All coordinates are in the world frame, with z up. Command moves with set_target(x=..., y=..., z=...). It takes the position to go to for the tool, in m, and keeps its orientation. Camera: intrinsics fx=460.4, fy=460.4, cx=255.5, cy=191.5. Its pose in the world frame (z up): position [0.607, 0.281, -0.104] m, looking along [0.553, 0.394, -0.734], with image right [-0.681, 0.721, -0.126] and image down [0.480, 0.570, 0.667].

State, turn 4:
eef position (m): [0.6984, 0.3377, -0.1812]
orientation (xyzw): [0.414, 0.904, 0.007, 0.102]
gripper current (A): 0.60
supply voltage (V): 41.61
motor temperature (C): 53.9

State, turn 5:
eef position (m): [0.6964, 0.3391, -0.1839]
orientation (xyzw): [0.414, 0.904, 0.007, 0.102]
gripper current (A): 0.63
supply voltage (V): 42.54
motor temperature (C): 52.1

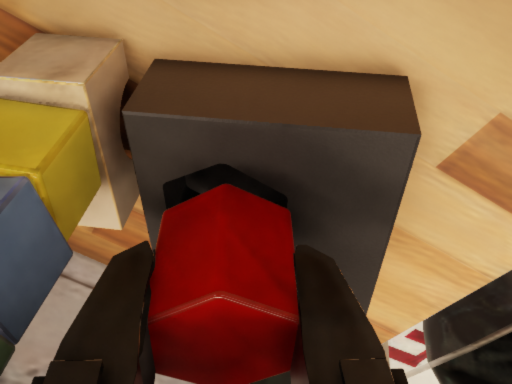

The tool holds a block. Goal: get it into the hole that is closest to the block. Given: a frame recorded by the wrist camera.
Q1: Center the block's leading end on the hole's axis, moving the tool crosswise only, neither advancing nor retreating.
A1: set_target(x=0.6985, y=0.3379, z=-0.1839)
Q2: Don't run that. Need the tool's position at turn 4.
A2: [0.6984, 0.3377, -0.1812]
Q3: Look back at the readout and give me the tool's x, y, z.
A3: [0.6964, 0.3391, -0.1839]
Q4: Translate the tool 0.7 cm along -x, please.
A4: set_target(x=0.6894, y=0.3391, z=-0.1839)
